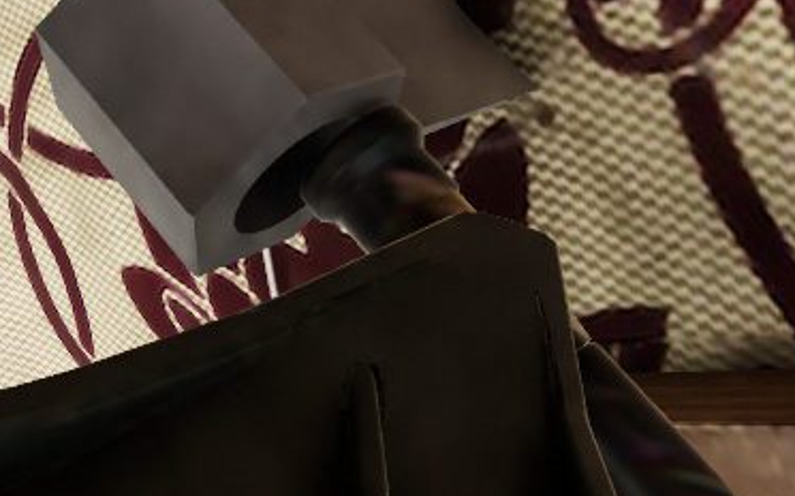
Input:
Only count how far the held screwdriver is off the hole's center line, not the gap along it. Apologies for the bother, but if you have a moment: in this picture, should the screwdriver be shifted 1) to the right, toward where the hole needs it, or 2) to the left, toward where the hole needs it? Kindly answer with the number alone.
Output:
2
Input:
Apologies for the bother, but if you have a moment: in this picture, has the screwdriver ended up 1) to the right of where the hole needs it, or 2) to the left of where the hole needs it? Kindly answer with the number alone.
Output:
1
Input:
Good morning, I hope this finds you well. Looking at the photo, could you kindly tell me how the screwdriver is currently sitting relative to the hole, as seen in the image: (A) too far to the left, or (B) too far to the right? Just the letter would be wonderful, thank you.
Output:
B
